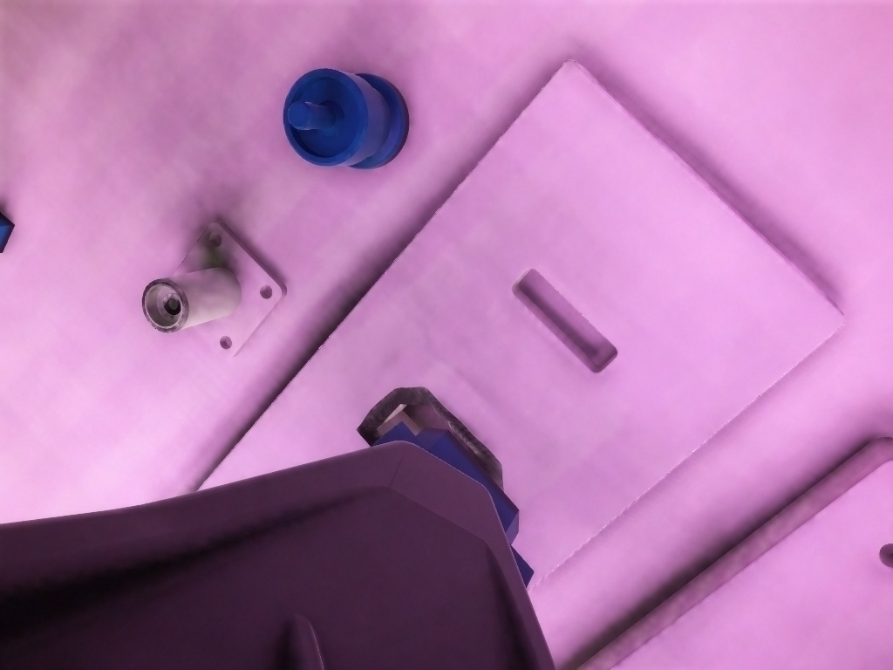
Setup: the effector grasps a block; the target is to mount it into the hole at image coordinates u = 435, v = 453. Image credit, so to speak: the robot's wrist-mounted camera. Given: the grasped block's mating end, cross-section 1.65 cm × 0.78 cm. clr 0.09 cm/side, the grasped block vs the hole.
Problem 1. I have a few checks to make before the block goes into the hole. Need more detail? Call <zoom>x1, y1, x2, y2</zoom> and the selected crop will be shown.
<zoom>310, 250, 730, 670</zoom>
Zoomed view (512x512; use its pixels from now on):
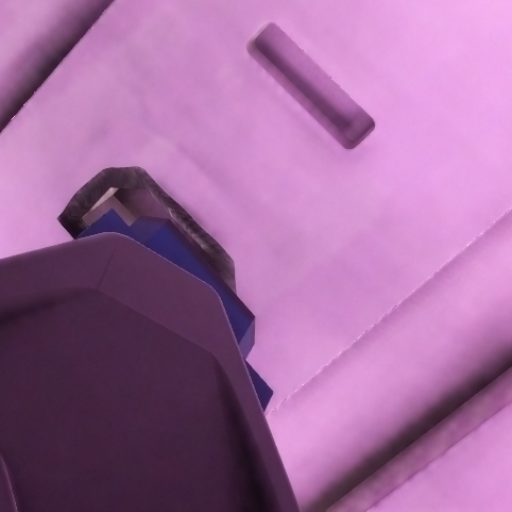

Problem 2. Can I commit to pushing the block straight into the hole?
Not yet. Roll the block 4° counterclockwise, as seen from its back end. Move the block 11.5 mm left and 5.1 mm toward the bottom of the picture. Then push it straight in.

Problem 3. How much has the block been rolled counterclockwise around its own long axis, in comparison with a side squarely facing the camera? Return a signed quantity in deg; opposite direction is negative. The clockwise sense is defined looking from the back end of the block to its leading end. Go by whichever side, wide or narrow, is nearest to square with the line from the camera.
-10
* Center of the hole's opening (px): [153, 247]
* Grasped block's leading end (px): [184, 290]
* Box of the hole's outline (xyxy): [84, 187, 212, 322]
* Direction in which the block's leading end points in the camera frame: [0.33, -0.21, 0.92]
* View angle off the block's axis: 29°
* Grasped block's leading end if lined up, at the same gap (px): [77, 322]
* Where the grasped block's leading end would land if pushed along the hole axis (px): [244, 218]
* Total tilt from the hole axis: 1°
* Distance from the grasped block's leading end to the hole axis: 12.6 mm
